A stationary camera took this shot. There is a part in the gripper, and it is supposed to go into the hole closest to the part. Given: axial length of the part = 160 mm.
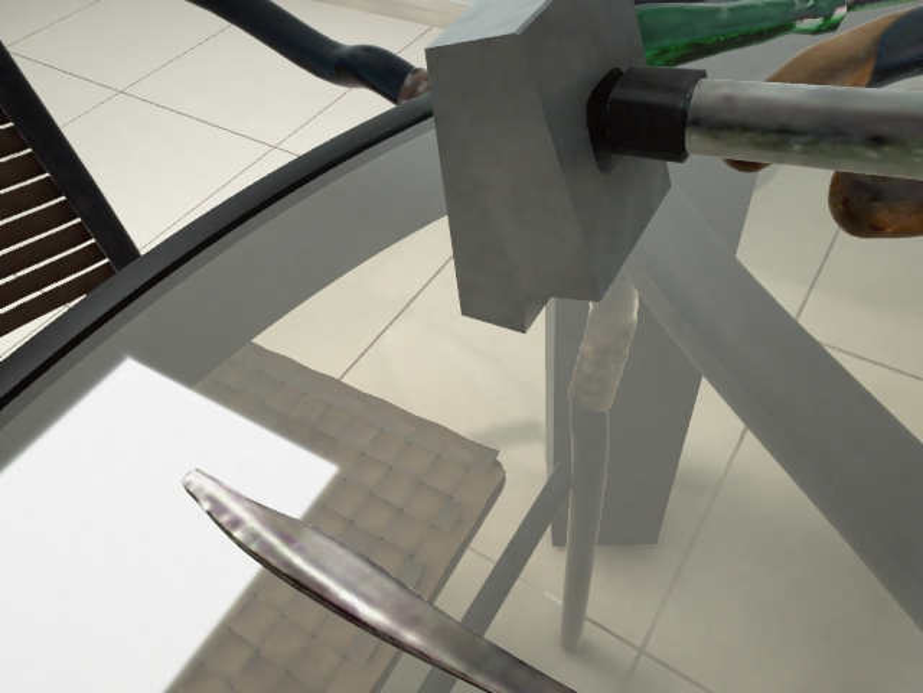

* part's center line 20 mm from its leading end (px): [729, 119]
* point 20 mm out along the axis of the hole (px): [718, 113]
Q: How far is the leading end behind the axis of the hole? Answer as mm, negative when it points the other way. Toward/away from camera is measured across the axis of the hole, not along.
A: -0.9
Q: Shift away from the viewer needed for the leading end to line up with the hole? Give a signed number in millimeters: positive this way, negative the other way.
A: 0.9
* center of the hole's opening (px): [611, 121]
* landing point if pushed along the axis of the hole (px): [609, 111]
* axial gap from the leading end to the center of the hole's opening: 1.8 mm
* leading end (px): [618, 110]
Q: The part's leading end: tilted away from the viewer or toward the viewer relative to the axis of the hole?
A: toward
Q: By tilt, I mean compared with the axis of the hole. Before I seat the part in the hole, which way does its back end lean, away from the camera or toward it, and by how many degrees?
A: Away from the camera, by 6 degrees.
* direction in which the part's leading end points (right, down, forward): [-0.85, -0.24, 0.47]
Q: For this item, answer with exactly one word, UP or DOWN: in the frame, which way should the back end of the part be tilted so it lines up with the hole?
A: UP
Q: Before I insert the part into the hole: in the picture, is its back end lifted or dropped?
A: Dropped
